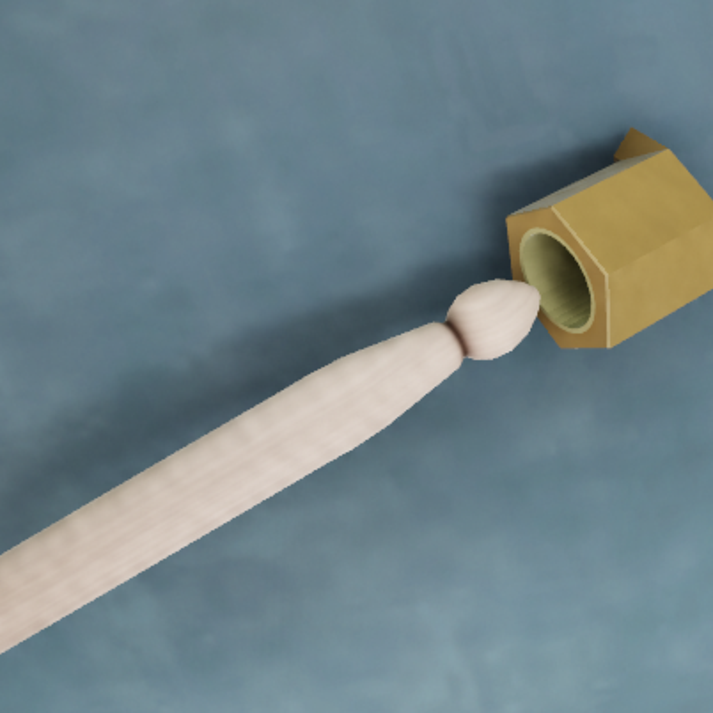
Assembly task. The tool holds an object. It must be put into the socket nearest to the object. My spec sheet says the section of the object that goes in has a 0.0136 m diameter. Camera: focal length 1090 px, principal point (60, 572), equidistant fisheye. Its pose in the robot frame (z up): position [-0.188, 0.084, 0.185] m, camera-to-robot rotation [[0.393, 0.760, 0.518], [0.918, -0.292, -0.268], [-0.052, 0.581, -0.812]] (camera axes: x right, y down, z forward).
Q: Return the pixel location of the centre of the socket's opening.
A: (556, 281)
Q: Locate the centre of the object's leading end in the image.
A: (537, 291)
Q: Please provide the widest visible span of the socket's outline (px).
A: 105 px
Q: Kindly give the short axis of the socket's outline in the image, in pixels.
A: 53 px
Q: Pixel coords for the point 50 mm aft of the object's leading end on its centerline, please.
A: (314, 424)
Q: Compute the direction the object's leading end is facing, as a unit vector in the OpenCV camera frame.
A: [0.86, -0.51, -0.07]
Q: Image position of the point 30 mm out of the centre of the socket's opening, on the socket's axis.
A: (425, 350)
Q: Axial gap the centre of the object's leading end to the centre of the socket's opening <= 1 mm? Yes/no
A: Yes
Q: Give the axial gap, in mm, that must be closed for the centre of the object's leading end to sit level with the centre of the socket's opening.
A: 0.3 mm
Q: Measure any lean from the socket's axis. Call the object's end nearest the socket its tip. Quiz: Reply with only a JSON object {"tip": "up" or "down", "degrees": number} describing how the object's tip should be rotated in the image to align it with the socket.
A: {"tip": "down", "degrees": 2}
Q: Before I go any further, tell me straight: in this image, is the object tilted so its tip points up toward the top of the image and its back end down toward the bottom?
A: Yes
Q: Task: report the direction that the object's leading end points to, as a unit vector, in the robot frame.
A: [-0.09, 0.96, -0.28]
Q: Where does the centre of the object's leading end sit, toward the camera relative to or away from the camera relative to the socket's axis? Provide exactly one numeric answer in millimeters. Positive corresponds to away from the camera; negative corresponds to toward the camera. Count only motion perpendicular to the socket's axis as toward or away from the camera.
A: 7.4
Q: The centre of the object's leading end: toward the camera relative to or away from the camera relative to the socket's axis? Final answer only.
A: Away
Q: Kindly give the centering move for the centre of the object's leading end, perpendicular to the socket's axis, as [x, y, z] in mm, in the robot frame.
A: [-3.7, 2.2, 5.9]
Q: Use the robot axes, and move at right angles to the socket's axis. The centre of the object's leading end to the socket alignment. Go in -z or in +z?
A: +z
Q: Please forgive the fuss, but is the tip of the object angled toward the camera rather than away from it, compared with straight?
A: Yes
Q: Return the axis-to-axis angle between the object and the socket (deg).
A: 6°
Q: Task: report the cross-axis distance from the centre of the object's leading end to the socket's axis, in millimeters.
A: 7.4 mm
